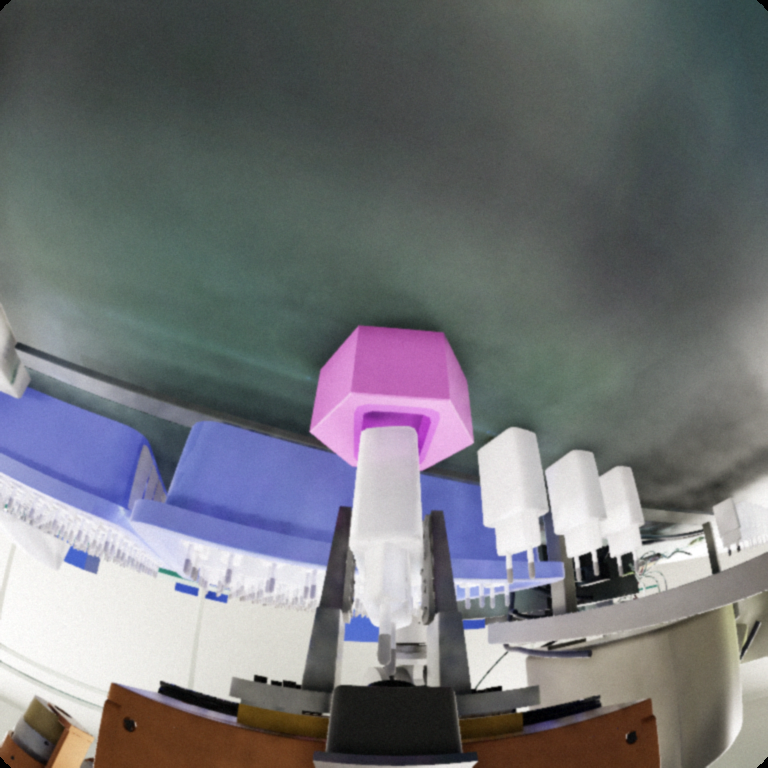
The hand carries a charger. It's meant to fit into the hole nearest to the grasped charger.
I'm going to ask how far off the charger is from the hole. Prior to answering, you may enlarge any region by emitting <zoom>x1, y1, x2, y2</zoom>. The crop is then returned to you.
<zoom>210, 318, 660, 768</zoom>
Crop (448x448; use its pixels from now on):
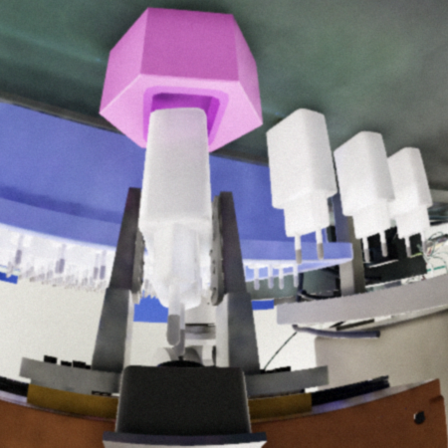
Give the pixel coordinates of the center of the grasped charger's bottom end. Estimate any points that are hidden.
[180, 139]
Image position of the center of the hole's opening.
[182, 120]
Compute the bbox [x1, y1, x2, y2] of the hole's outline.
[149, 91, 222, 143]
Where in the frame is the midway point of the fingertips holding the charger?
[179, 202]
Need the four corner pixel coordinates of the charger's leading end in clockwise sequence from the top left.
[148, 108], [205, 104], [209, 165], [159, 167]
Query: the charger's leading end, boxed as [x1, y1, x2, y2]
[148, 104, 209, 167]
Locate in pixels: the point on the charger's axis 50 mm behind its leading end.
[179, 236]
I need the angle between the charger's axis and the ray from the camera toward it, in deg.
46 degrees
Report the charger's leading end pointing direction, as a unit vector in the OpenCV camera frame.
[0.03, -0.57, 0.82]
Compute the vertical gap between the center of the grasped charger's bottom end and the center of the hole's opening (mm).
6.4 mm
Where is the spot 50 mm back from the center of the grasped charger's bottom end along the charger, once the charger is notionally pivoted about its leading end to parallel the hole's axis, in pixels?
[177, 249]
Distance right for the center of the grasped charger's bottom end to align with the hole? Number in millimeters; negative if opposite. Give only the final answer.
0.3
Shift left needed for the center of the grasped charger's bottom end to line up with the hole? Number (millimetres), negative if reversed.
-0.3
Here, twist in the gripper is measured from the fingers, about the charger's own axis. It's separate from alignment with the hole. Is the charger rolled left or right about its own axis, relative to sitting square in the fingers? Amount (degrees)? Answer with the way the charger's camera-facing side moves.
left, 8 degrees
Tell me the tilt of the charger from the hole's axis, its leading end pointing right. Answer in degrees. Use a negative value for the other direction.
-1
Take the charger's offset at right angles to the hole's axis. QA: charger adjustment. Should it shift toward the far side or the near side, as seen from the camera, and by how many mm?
Near side, 5.7 mm
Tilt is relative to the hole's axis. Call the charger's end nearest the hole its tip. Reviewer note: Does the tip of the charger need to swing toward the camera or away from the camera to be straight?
The tip needs to swing 18° toward the camera.
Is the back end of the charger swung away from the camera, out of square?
No
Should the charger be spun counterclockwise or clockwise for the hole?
Clockwise
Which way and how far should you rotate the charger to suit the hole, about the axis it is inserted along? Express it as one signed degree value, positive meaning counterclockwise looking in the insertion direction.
-11°
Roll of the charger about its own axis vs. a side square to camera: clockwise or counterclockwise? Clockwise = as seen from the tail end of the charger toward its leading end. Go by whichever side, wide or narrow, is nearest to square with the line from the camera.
counterclockwise
